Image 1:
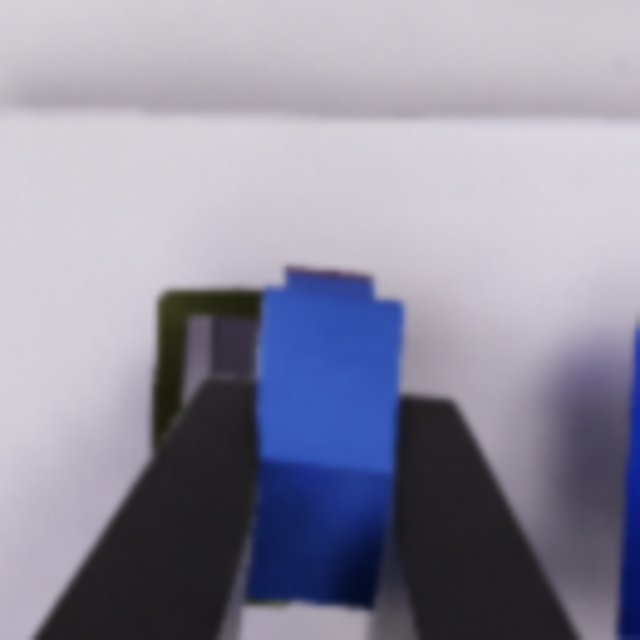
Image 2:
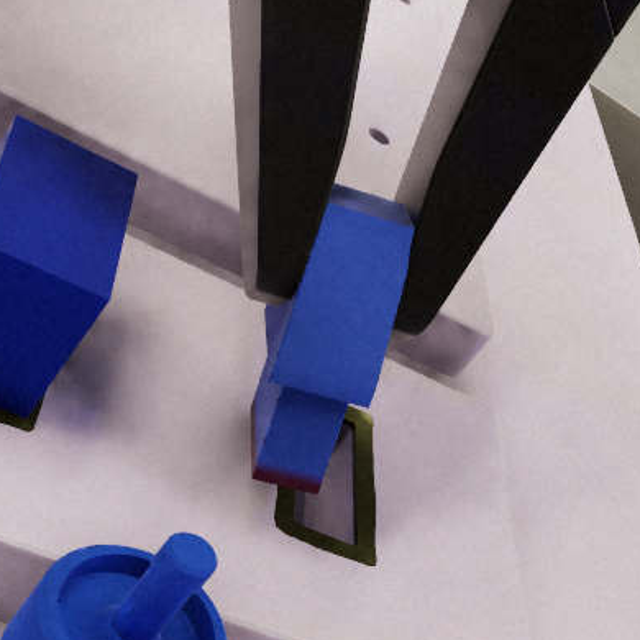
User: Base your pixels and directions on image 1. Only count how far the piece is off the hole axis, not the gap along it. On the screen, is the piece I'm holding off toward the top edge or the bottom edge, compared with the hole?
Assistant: top
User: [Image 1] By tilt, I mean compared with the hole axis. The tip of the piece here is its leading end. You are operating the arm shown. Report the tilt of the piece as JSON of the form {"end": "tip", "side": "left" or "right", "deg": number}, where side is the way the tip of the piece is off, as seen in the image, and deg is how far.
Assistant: {"end": "tip", "side": "left", "deg": 11}
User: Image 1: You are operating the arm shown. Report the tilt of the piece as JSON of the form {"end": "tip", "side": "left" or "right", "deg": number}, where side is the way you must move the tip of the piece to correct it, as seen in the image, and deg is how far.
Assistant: {"end": "tip", "side": "right", "deg": 11}
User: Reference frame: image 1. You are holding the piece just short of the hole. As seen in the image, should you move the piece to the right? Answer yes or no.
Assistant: No
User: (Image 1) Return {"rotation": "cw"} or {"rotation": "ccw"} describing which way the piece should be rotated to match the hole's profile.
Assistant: {"rotation": "ccw"}
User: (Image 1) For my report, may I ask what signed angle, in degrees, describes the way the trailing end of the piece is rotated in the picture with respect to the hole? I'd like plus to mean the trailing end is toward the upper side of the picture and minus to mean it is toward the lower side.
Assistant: -19°
